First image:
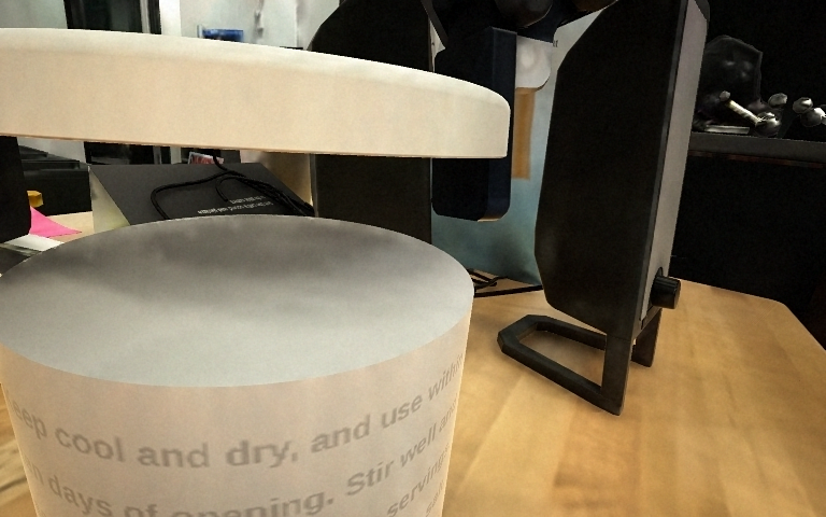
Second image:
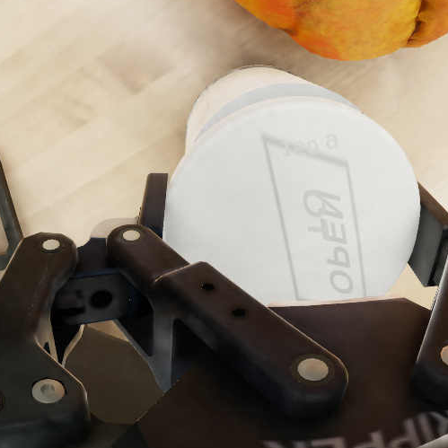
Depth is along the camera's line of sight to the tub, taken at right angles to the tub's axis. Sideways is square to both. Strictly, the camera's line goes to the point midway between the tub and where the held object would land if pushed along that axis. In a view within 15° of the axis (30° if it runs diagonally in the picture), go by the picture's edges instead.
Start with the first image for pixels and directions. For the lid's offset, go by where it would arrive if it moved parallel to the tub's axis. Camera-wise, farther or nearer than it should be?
Farther

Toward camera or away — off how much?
4.9 mm away from the camera.

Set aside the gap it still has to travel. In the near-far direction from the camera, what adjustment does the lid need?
Move it nearer the camera.

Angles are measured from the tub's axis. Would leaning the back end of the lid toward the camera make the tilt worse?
No

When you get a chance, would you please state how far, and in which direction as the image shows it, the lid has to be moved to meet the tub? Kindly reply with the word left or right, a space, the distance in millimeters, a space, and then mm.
left 1.4 mm
